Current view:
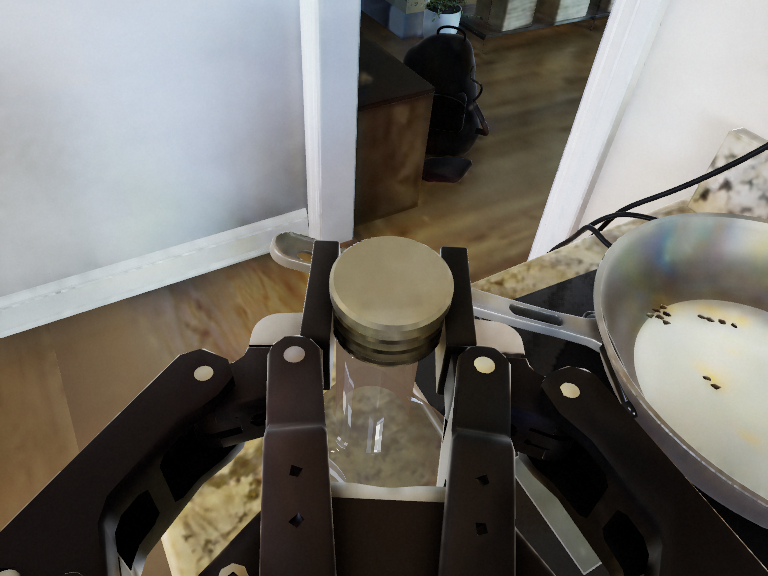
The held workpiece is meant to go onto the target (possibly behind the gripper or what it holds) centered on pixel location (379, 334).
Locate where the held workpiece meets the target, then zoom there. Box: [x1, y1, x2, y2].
[300, 250, 490, 440]
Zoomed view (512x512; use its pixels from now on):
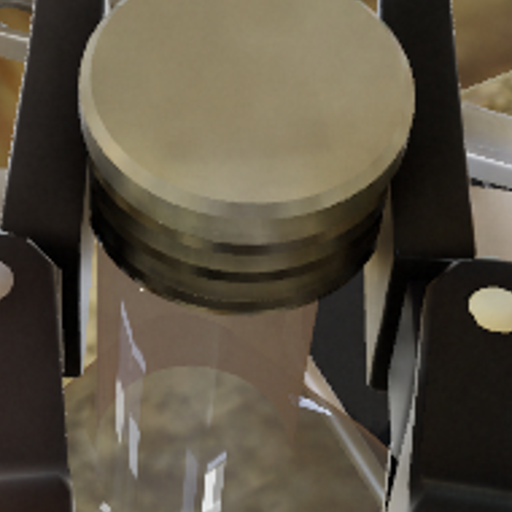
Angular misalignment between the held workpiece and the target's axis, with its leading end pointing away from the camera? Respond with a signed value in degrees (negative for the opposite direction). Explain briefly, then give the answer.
If it were straight, the held workpiece would be seen about 42° from end-on
It's seen about 37° from end-on
Its top leans 42 - 37 = 5° nearer to the camera, so its leading end points further from the camera
=> 5
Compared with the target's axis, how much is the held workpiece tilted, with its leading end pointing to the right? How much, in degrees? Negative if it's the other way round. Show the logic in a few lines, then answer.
Leading end at [237, 184]
10 mm back along its center line: [243, 122]
If it were straight, that would be at [244, 115]
The difference has a component of 0.3 px to the left
At about 10.5 px/mm, that's 0.3 / 10.5 = 0.0 mm
Its top leans asin(0.0 / 10) = 0° that way
=> 0
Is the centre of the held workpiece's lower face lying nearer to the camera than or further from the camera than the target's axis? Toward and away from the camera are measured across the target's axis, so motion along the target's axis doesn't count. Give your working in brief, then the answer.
Leading end at [237, 184], target at [213, 226]
Gap along the axis ≈ 11.4 mm
Pushed straight on, it lands at [229, 256]
Its miss has a component of 27.8 px nearer to the camera
Scale that way ≈ 7.29 px/mm
Offset = 27.8 / 7.29 = 3.8 mm
=> nearer
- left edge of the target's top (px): [96, 215]
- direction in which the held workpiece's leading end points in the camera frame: [-0.06, 0.64, 0.77]
